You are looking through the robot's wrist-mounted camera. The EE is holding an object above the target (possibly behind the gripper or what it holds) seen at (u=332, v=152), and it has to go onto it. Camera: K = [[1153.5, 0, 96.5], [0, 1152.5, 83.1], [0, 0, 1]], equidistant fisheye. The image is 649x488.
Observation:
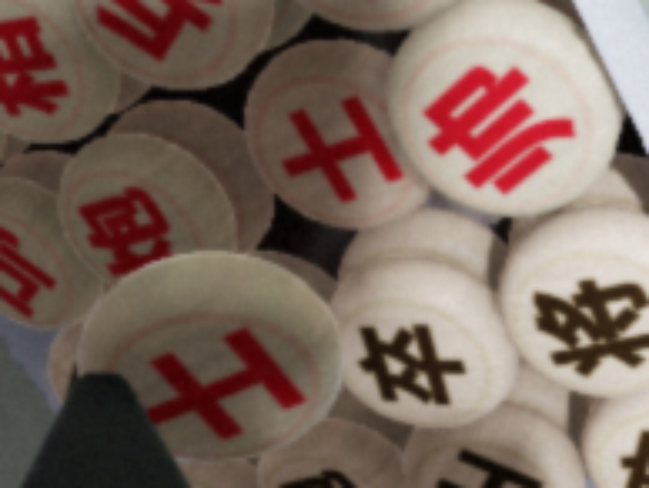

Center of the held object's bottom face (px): (210,335)
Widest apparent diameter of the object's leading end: 242 px
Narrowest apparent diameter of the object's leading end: 170 px
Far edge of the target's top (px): (292,213)
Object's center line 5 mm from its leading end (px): (210,369)
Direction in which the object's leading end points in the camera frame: [0.07, -0.54, 0.84]
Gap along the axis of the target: 35.3 mm
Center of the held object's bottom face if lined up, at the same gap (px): (211,333)
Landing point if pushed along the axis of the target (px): (331,154)
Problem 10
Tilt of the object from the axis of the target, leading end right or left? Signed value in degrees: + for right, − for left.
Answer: -24
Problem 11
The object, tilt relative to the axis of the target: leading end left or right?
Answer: Left
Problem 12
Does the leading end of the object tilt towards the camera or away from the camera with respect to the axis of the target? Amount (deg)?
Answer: 11 deg away
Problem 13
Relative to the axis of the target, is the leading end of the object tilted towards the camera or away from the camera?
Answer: Away
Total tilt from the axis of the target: 26 deg
